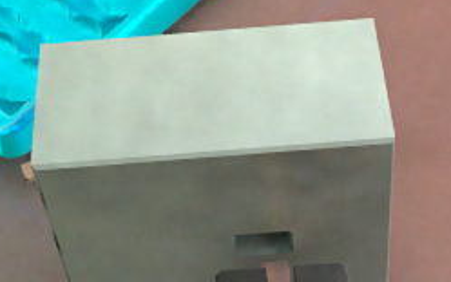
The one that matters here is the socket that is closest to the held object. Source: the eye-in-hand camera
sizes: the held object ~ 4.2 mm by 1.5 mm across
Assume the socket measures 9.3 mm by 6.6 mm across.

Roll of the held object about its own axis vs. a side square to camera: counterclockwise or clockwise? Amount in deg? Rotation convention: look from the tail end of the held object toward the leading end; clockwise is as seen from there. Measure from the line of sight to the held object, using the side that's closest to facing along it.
Can't tell exactly from this view: probably between 9° clockwise and 22° counterclockwise. A closer look or another angle would help.
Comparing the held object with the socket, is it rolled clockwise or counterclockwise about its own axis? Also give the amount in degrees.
Hard to tell from this view: probably between 13° clockwise and 18° counterclockwise. A closer look or another angle would help.
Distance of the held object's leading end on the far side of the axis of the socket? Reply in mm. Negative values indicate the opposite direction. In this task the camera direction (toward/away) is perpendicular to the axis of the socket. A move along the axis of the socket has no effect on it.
3.8
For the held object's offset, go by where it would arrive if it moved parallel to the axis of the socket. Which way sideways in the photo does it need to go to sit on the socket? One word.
left
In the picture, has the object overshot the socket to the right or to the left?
It has overshot to the right.
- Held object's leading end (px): [274, 264]
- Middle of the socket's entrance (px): [262, 244]
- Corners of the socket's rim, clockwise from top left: [231, 235], [292, 230], [293, 252], [234, 257]
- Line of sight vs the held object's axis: 58°
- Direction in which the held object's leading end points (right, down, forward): [-0.03, -0.62, 0.78]
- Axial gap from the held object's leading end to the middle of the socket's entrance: 1.4 mm
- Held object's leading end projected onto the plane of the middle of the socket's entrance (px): [273, 255]
